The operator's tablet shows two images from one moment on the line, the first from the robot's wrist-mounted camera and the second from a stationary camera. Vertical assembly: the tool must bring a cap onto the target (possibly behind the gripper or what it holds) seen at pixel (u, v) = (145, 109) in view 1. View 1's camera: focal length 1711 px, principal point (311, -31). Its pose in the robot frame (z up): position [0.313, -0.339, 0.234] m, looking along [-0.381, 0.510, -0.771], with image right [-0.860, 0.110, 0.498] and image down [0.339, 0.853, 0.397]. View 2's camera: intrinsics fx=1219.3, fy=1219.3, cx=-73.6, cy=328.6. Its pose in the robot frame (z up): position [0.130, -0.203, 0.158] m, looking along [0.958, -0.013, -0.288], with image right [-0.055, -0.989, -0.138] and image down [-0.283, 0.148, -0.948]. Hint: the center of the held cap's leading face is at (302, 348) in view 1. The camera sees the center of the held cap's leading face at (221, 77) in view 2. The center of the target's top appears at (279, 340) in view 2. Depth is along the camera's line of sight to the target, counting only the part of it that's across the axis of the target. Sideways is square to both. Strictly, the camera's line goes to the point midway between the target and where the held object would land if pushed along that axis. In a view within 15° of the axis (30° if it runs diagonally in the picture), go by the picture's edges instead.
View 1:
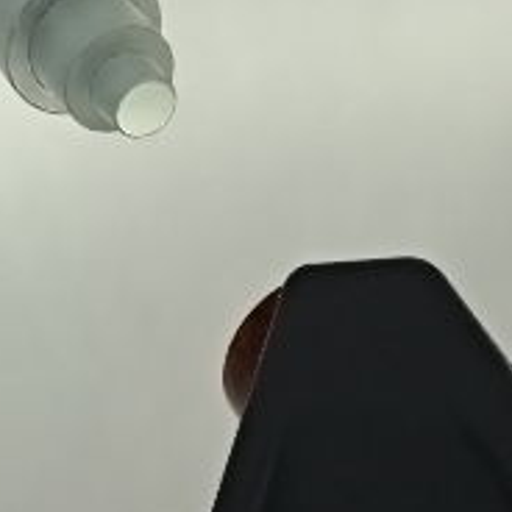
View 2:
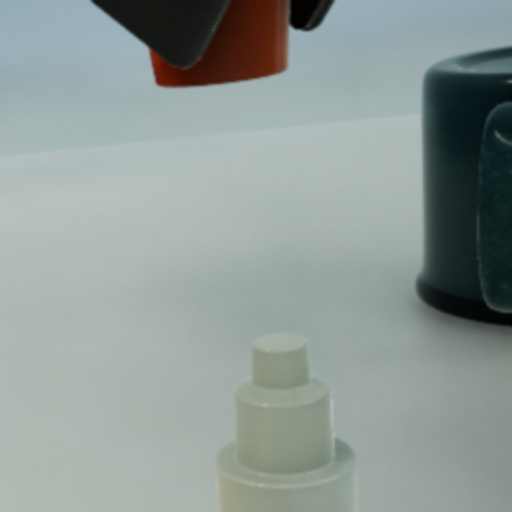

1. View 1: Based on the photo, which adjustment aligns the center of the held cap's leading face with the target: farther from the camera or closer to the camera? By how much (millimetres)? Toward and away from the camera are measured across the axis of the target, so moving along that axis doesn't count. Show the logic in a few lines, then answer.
View 1: leading end at (302, 348), target at (145, 109)
View 2: leading end at (221, 77), target at (279, 340)
Let g be the gap along the axis, d the offset away from view 1's camera, and s the offset to the right in view 1
s ≈ -3.7 mm
In view 1 it looks 22.7 mm out along the axis: 0.63 g + 0.78 d + 0.01 s = 22.7
In view 2 it looks 30.9 mm out along the axis: 0.95 g - 0.22 d - 0.24 s = 30.9
Solving: g = 32.3 mm, d = 3.1 mm
So: Closer, 3.1 mm

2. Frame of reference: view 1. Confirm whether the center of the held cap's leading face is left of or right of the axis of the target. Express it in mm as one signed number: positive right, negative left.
-3.7

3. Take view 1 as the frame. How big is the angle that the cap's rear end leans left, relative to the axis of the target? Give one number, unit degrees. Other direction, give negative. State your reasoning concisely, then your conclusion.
Leading end at (302, 348)
10 mm back along its center line: (366, 424)
If it were straight, that would be at (367, 423)
The difference has a component of 1.8 px left
At about 13.34 px/mm, that's 1.8 / 13.34 = 0.1 mm
Its rear end leans asin(0.1 / 10) = 1° that way, so its leading end points right
So: 1
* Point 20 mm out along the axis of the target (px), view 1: (245, 217)
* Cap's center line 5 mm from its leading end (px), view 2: (217, 33)
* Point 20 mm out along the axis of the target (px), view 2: (270, 180)
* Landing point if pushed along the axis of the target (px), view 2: (239, 341)
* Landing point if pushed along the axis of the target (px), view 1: (133, 154)
